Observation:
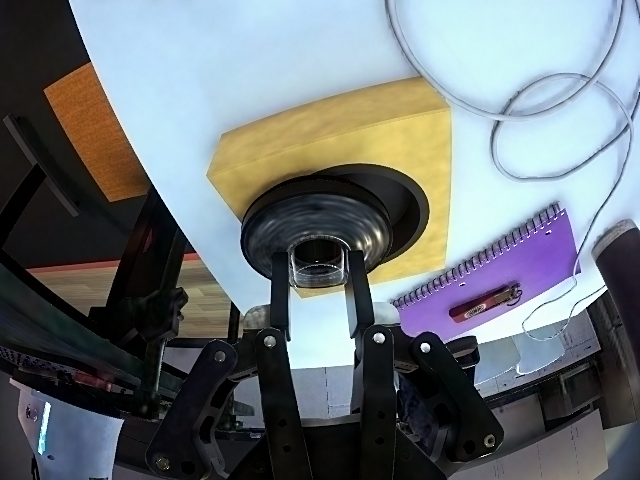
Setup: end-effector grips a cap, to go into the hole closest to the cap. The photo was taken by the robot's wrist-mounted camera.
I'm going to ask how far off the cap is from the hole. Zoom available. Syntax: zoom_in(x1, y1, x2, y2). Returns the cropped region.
zoom_in(110, 40, 500, 430)
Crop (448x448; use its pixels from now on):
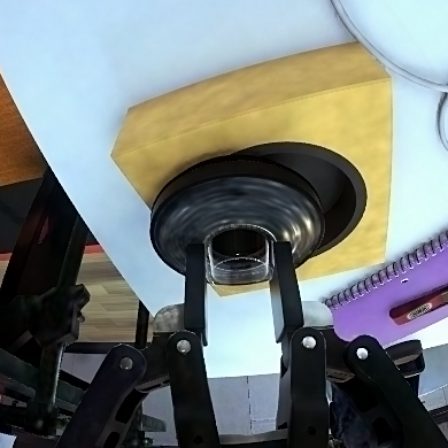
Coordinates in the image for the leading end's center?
[236, 214]
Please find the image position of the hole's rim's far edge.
[279, 260]
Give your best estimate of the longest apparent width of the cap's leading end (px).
148
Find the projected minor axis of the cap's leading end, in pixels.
103
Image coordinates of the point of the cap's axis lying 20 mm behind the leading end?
[238, 249]
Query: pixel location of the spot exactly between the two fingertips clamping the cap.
[238, 255]
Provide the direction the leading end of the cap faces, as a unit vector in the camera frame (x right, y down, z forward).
[-0.05, -0.76, 0.64]
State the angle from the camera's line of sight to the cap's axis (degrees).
47.2
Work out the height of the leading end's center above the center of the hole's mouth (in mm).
2
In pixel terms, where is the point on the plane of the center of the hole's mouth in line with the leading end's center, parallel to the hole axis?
[236, 211]
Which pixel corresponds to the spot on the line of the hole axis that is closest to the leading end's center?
[278, 219]
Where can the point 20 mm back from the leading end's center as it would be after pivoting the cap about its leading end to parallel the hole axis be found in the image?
[238, 249]
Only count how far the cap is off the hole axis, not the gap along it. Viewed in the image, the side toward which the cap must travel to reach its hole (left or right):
Right
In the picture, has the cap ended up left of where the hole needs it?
Yes
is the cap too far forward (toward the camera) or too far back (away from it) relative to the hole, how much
too far forward, 7 mm
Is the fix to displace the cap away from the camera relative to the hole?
Yes
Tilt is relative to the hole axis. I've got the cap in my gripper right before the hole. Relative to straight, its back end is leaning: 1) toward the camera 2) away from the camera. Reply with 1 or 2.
1
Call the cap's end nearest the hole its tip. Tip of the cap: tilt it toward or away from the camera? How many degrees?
Toward, 1.8°
